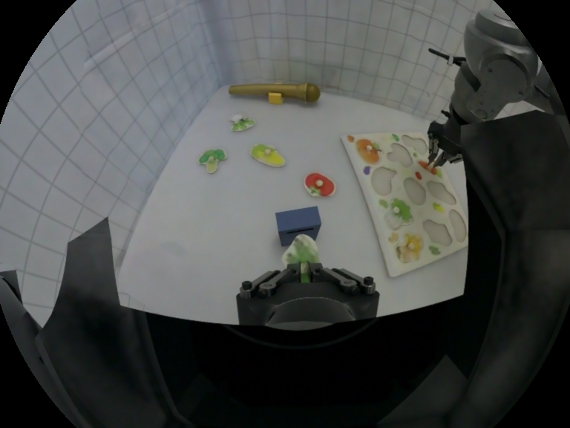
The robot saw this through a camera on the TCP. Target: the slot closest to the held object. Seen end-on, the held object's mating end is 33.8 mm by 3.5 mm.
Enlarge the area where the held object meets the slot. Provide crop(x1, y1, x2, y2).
crop(240, 180, 340, 280)
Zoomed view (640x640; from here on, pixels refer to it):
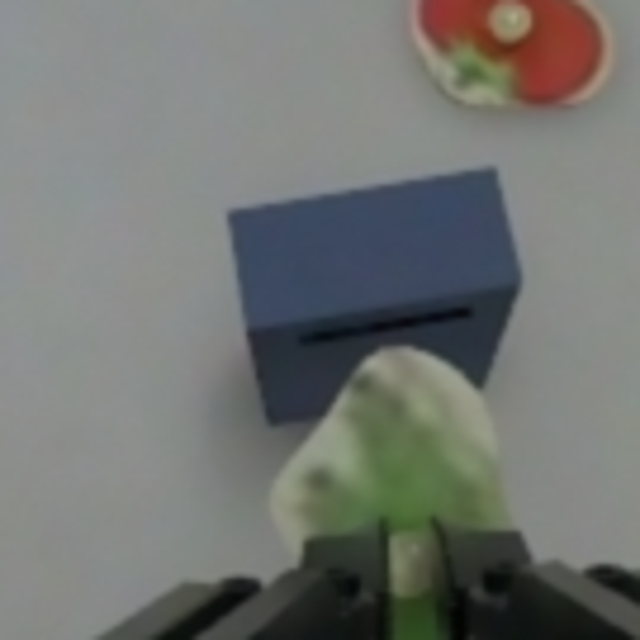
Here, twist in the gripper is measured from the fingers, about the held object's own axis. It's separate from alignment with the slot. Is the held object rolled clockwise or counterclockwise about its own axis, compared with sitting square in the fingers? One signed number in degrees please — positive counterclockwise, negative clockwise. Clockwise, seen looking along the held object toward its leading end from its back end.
8
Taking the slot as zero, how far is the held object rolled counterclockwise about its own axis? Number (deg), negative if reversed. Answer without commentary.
11
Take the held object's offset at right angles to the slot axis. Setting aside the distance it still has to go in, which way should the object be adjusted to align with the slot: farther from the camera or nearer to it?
Farther
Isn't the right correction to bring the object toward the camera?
No
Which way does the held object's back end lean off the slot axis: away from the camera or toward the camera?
Away
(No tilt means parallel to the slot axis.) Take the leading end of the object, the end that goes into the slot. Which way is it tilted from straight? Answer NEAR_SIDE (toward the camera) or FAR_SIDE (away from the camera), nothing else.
NEAR_SIDE
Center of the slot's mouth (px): (387, 325)
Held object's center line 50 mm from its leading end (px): (418, 613)
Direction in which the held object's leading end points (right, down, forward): [-0.08, -0.98, 0.20]
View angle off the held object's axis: 84 degrees
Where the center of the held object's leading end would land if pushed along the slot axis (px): (385, 296)
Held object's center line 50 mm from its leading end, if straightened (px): (446, 609)
